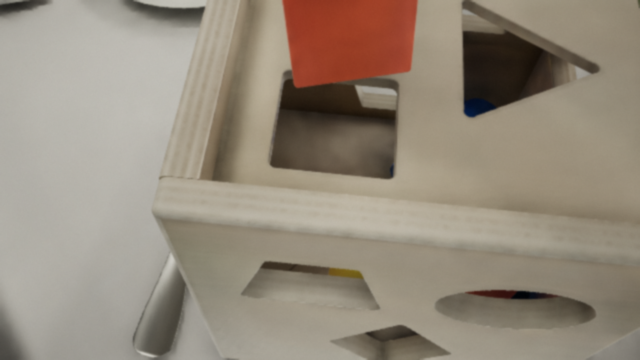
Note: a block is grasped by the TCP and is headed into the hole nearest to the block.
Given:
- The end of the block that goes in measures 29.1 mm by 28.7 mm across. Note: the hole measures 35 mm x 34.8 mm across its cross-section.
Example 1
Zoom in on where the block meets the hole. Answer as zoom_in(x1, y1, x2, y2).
zoom_in(130, 0, 410, 280)
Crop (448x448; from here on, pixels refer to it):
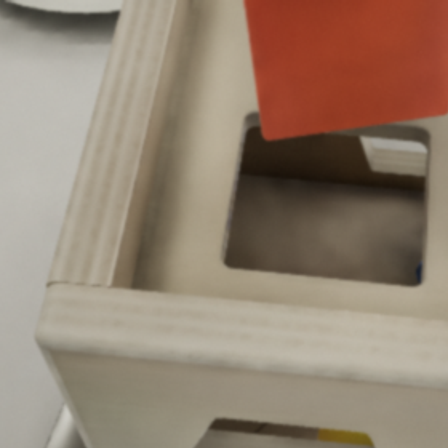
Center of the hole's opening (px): (330, 194)
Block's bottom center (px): (343, 66)
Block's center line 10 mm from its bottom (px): (341, 16)
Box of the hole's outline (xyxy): [219, 111, 430, 287]
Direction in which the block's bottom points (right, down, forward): [0.06, 0.56, 0.83]
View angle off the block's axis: 47.5°
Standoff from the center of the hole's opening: 24.6 mm
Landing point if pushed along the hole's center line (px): (334, 161)
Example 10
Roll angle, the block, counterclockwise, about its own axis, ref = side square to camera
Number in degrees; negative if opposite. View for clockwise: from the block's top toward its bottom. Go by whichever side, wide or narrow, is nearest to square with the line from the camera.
8.1
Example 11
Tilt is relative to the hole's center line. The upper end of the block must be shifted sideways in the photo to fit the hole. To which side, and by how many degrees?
Right, 5.4°
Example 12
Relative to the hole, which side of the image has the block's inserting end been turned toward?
Right
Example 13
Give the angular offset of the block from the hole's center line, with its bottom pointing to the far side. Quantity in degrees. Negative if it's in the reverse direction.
-3.5
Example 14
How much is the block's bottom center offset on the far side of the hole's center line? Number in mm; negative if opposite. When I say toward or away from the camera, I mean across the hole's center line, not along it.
7.4
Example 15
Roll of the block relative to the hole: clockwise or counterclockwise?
Counterclockwise
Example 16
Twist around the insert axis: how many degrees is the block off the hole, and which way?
13.7°, counterclockwise
